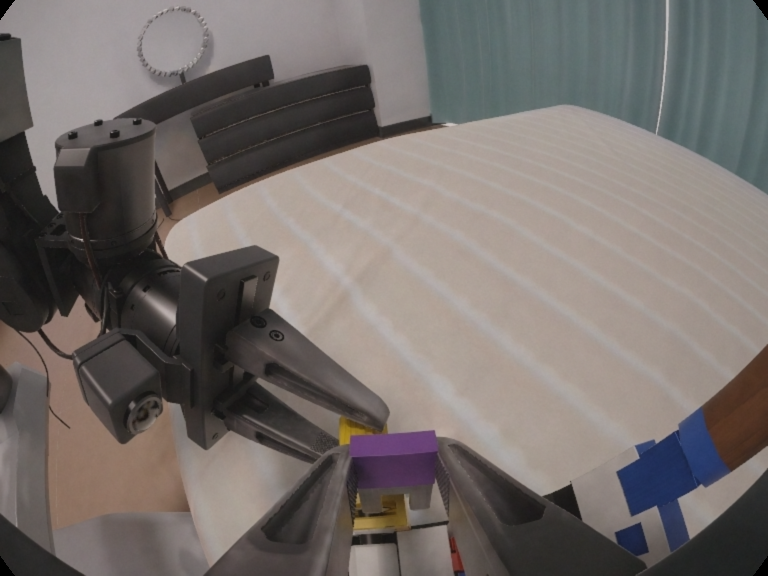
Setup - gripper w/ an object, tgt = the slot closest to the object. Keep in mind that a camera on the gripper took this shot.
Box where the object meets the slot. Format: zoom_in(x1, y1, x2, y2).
zoom_in(270, 316, 530, 576)
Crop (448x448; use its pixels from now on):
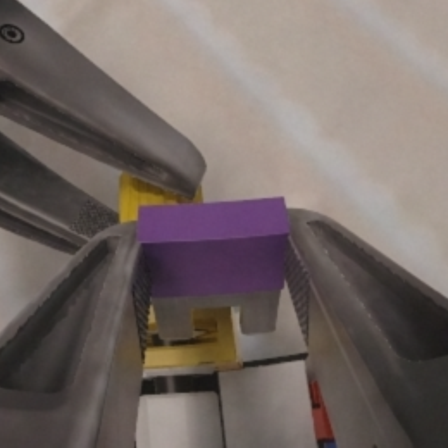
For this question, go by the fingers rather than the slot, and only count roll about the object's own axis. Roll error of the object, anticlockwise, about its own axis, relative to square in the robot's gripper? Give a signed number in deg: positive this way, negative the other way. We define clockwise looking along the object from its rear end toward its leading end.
0
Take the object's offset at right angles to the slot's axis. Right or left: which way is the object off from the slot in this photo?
It's off to the right.
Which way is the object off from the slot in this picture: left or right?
right
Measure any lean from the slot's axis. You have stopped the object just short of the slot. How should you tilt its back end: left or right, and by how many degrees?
Left, 4°
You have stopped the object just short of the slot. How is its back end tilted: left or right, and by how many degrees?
Right, 4°
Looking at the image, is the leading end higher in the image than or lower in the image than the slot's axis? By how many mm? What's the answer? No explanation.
0 mm
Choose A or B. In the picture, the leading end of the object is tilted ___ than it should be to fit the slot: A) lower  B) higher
A
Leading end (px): [217, 334]
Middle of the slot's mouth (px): [160, 336]
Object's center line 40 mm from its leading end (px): [213, 228]
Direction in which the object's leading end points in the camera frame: [0.04, 0.91, 0.41]
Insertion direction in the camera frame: [0.12, 0.73, 0.67]
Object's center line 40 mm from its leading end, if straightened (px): [193, 301]
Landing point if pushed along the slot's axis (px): [218, 336]
